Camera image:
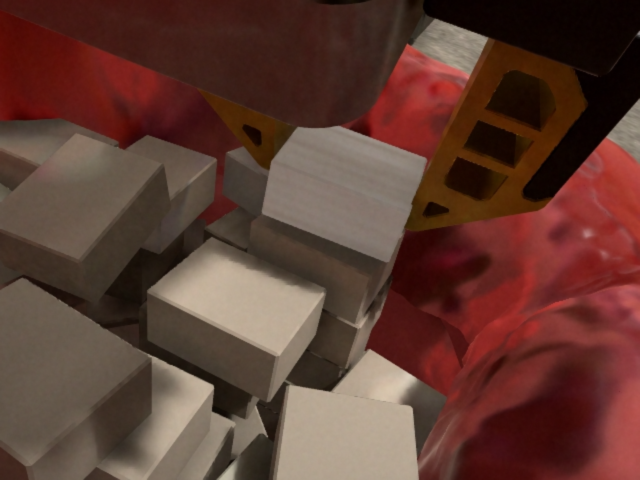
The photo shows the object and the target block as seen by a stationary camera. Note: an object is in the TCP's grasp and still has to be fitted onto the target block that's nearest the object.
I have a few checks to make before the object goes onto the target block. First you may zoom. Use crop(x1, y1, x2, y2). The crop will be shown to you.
crop(200, 60, 470, 330)
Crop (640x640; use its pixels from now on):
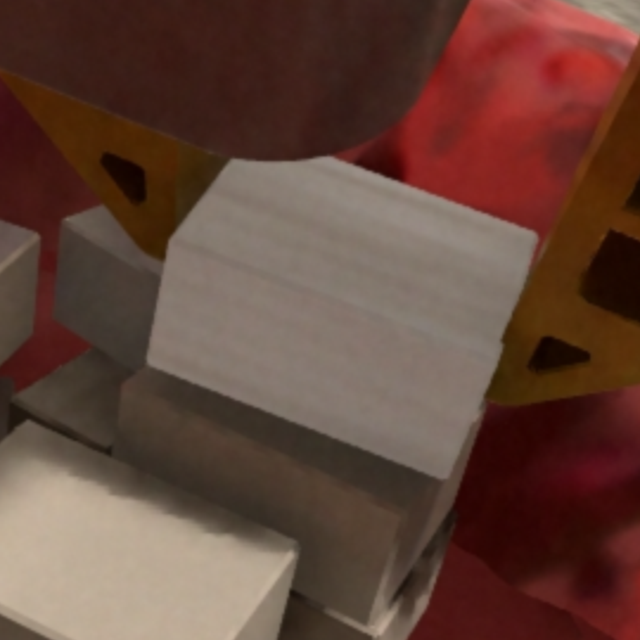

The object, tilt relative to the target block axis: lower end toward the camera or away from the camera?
Away

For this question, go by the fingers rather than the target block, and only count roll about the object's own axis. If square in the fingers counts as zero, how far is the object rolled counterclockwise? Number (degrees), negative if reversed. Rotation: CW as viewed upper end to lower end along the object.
2

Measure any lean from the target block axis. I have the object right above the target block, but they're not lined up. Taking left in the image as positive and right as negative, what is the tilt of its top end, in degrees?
-3°

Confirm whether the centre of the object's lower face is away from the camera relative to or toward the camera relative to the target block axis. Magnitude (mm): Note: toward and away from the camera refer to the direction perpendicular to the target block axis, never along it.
Away, 4 mm

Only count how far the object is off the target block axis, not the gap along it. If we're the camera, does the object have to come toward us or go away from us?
toward us

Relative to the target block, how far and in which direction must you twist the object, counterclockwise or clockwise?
Twist it 10° clockwise.

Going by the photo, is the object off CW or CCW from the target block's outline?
It's off 10° CCW.

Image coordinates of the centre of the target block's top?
(311, 390)

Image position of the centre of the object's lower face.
(327, 356)

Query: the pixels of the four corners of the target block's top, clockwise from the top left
(116, 381), (232, 287), (492, 397), (408, 516)

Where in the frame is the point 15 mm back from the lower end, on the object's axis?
(360, 253)

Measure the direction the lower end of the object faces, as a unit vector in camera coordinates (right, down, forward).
[-0.22, 0.72, 0.66]

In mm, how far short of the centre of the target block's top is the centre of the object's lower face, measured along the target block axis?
2 mm

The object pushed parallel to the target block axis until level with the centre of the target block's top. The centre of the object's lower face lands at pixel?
(323, 374)

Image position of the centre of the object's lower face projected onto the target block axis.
(315, 372)

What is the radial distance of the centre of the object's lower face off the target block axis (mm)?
4 mm
